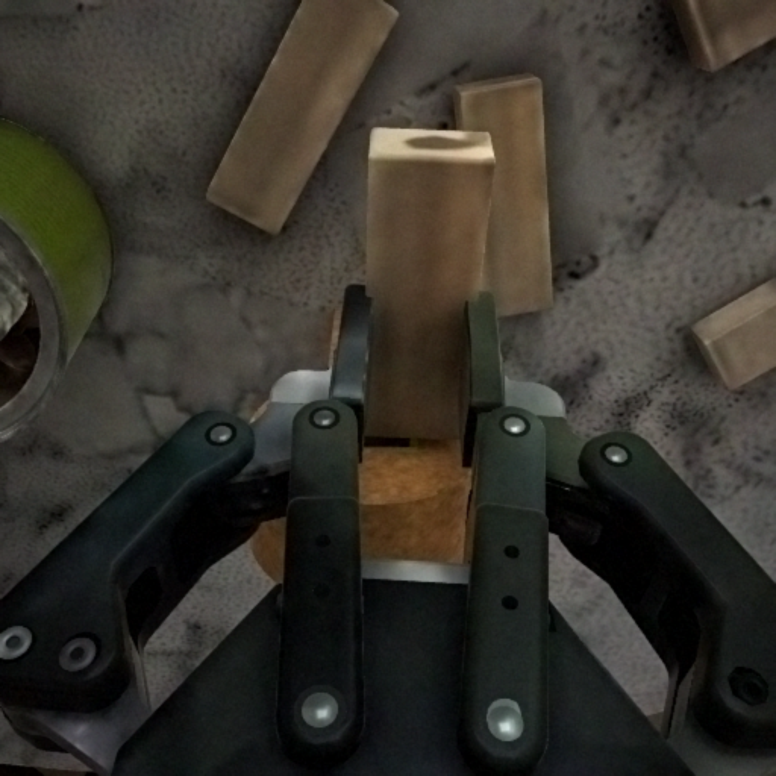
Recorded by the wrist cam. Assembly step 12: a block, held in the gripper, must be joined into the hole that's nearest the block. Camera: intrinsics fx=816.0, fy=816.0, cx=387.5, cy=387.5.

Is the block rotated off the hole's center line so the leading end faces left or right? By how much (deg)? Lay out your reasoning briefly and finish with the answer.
Leading end at (411, 420)
50 mm back along its center line: (423, 253)
If it were straight, that would be at (428, 235)
The difference has a component of 4.6 px left
At about 4.42 px/mm, that's 4.6 / 4.42 = 1.0 mm
Its back end leans asin(1.0 / 50) = 1° that way, so its leading end points right
Answer: right, 1°

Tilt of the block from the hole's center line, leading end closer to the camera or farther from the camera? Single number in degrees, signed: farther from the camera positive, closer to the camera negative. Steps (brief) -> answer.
If it were straight, the block would be seen about 59° from end-on
It's seen about 48° from end-on
Its back end leans 59 - 48 = 11° closer to the camera, so its leading end points farther from the camera
Answer: 11

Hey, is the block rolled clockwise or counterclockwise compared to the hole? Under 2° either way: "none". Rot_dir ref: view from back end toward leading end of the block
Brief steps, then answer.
Across its leading end, its midline runs from (363, 418) to (458, 422)
Matched to the hole, that would run from (363, 421) to (458, 419)
So it's rolled about 5° clockwise
Answer: clockwise

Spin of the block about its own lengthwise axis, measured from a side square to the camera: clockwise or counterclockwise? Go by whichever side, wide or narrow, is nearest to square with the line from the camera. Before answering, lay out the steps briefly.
Across its leading end, its midline runs from (363, 418) to (458, 422)
Square to the camera, that would run from (363, 416) to (458, 423)
So it's rolled about 3° counterclockwise
Answer: counterclockwise

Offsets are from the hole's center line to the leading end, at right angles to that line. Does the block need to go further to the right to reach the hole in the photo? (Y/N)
N

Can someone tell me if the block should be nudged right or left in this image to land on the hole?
It should be nudged left.

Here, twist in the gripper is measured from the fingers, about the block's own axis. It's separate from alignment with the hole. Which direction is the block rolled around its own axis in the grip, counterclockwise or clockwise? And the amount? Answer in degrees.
counterclockwise, 1°
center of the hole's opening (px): (366, 430)
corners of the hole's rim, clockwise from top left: (317, 414), (412, 415), (418, 447), (317, 446)
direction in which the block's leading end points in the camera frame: [-0.04, 0.77, 0.64]
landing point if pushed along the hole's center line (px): (409, 433)
